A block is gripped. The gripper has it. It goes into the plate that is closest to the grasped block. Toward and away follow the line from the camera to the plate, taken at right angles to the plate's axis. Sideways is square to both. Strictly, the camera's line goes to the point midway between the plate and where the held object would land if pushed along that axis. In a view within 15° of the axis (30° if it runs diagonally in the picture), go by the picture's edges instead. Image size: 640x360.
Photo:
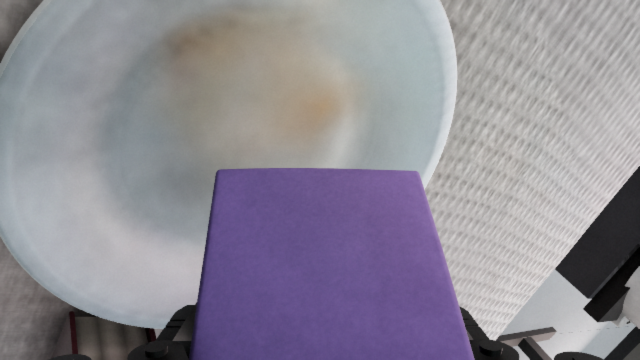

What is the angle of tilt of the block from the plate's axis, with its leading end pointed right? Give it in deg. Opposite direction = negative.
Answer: 26
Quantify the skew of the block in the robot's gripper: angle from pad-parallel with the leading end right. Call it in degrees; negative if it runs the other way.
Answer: -1
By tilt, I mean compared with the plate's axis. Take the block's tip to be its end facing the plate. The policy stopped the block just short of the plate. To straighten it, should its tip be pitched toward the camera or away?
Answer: Its tip should be pitched away from the camera.
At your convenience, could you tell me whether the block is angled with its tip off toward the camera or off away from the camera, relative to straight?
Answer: Toward
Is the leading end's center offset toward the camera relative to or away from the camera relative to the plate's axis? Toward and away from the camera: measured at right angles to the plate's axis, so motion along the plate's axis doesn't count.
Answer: away
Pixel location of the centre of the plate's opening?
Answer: (259, 173)
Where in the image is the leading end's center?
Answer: (314, 227)
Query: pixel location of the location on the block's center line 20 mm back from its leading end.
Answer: (315, 277)
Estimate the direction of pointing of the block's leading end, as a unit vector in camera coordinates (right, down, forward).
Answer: [-0.03, -0.78, 0.63]
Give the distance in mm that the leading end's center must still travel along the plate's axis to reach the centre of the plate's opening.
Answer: 21.9 mm
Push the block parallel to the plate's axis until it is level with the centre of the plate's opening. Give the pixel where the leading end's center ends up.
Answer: (290, 192)
